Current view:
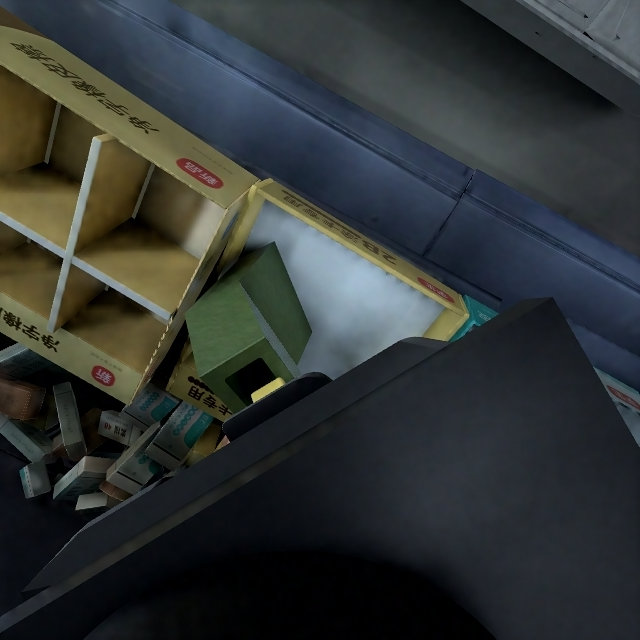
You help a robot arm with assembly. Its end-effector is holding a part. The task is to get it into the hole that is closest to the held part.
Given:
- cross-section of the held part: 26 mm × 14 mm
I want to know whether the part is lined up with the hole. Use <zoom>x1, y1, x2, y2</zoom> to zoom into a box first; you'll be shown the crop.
<zoom>180, 310, 360, 490</zoom>
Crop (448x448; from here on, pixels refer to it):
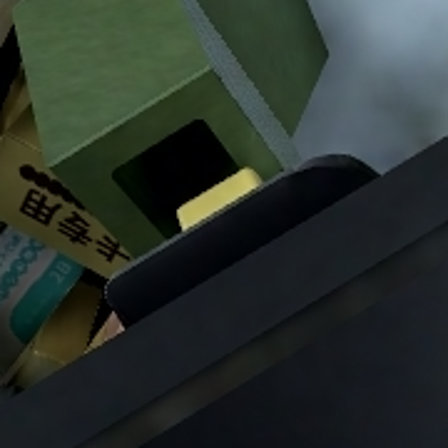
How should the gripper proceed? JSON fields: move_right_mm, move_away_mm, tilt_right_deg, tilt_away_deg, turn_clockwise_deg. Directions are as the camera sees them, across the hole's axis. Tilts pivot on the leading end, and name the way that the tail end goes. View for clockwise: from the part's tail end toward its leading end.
{"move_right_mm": -5.4, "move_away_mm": -5.9, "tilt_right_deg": 0, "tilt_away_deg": -5, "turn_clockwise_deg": 0}
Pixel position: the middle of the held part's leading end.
(245, 226)
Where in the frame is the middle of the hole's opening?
(198, 198)
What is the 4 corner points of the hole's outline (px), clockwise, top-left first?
(107, 173), (200, 116), (279, 220), (195, 272)
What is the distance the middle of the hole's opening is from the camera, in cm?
18.3 cm
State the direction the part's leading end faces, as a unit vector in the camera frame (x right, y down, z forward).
[-0.37, -0.58, 0.73]
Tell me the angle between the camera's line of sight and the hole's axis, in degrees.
43°
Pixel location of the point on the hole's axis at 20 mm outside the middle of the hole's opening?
(230, 283)
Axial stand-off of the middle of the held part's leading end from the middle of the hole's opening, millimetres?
4.4 mm
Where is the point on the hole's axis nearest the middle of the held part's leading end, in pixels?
(204, 215)
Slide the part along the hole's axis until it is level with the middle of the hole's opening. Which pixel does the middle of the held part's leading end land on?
(238, 209)
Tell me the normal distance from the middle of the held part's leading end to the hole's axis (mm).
8.0 mm
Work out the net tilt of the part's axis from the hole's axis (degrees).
5°
